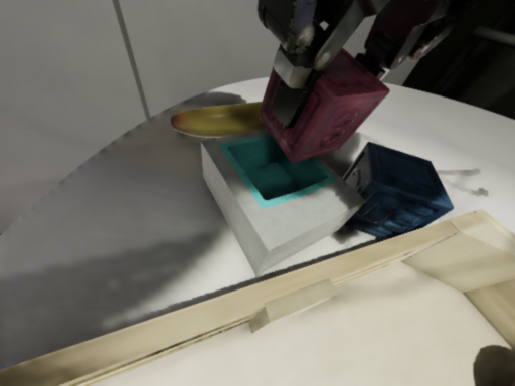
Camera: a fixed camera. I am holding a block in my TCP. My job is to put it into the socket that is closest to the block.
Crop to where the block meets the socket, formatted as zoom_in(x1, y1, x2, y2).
zoom_in(150, 0, 400, 250)
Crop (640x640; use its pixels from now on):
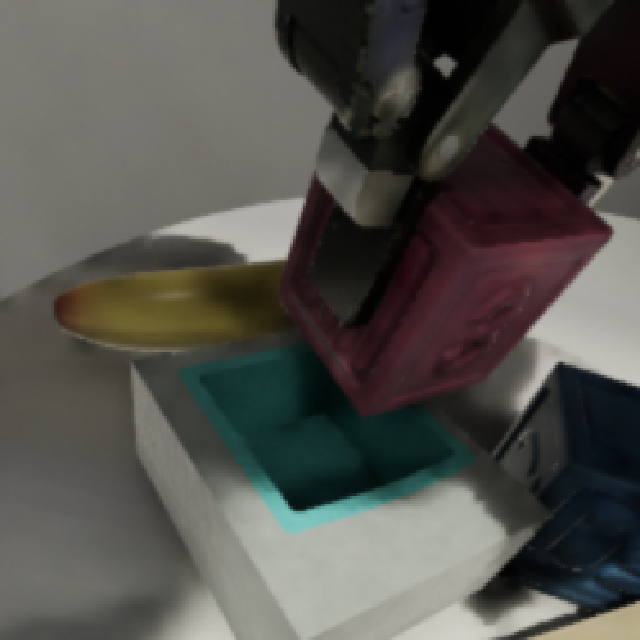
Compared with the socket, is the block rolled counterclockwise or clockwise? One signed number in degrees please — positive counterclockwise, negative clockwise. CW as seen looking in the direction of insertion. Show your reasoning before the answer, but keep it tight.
Across its leading end, its midline runs from [337, 286] to [426, 401]
Matched to the socket, that would run from [338, 286] to [425, 402]
So it's rolled about 1° counterclockwise
Answer: 1
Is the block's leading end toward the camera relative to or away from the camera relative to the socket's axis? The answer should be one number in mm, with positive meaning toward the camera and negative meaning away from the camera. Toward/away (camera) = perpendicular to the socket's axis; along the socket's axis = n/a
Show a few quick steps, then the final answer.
Leading end at [379, 341], socket at [325, 415]
Gap along the axis ≈ 9.7 mm
Pushed straight in, it lands at [370, 366]
Its miss has a component of 60.5 px away from the camera
Scale that way ≈ 1.84 px/mm
Offset = 60.5 / 1.84 = 32.9 mm
Answer: -32.9
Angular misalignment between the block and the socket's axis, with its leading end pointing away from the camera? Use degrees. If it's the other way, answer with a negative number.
7
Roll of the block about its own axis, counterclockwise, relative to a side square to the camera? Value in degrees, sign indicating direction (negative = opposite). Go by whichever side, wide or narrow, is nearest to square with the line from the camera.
-35
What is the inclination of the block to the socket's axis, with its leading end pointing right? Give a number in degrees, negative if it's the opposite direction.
-8
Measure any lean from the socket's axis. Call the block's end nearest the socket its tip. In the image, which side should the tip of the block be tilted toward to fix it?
Right
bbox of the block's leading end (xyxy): [273, 279, 483, 421]
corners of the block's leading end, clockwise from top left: [273, 296], [394, 279], [483, 384], [361, 421]
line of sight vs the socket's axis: 52°
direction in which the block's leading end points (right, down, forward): [-0.26, 0.50, 0.83]
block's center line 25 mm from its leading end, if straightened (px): [407, 264]
